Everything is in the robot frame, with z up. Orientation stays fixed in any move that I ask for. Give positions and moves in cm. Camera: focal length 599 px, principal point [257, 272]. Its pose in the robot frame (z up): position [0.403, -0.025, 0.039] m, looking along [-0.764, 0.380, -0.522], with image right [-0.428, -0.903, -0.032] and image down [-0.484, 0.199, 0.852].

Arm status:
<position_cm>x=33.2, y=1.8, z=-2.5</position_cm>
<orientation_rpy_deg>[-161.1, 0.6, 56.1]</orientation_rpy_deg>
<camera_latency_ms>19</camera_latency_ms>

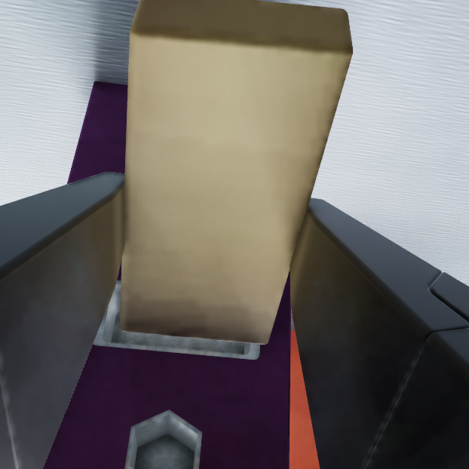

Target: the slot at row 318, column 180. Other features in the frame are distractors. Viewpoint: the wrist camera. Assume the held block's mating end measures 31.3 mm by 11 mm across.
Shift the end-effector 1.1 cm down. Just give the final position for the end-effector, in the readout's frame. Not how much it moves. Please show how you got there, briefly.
Now at x=33.2, y=1.8, z=-2.5
Move by x=0.0, y=0.0, z=-1.1
x: 33.2 + 0.0 = 33.2
y: 1.8 + 0.0 = 1.8
z: -2.5 - 1.1 = -3.6
So: x=33.2, y=1.8, z=-3.6
